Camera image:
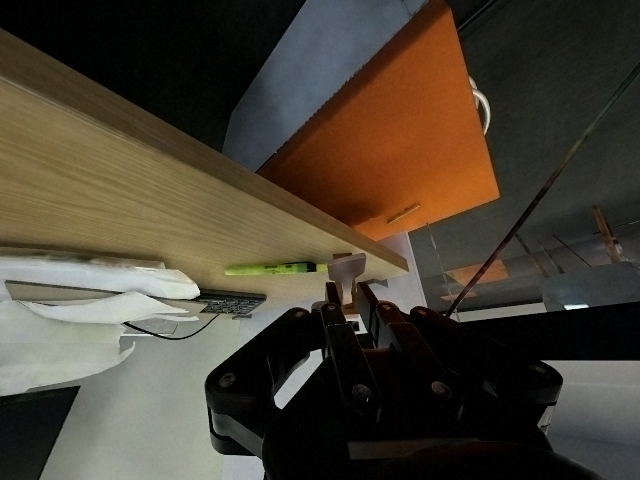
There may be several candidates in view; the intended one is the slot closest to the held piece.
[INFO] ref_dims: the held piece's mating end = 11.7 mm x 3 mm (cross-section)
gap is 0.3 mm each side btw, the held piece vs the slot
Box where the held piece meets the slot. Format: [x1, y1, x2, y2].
[290, 250, 390, 350]
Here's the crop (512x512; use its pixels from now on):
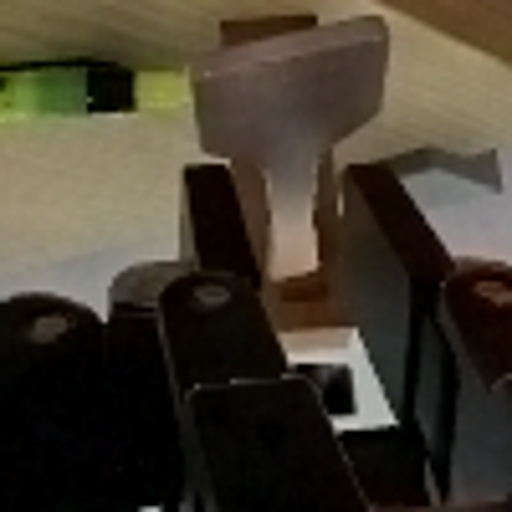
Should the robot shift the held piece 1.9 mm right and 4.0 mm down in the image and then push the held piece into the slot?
Not yet. Turn the held piece 9 deg clockwise, as seen from its rear end. Then make that move, and guide it straight in.
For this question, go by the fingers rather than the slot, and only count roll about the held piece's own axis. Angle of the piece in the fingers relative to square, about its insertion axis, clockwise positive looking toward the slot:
-11°
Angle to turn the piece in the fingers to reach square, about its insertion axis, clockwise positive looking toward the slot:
+11°
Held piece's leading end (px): (292, 269)
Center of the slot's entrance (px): (302, 293)
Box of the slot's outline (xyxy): [275, 283, 329, 302]
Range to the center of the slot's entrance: 26.3 cm
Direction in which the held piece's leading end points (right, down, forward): [0.12, 0.43, 0.89]
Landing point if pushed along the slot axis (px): (293, 275)
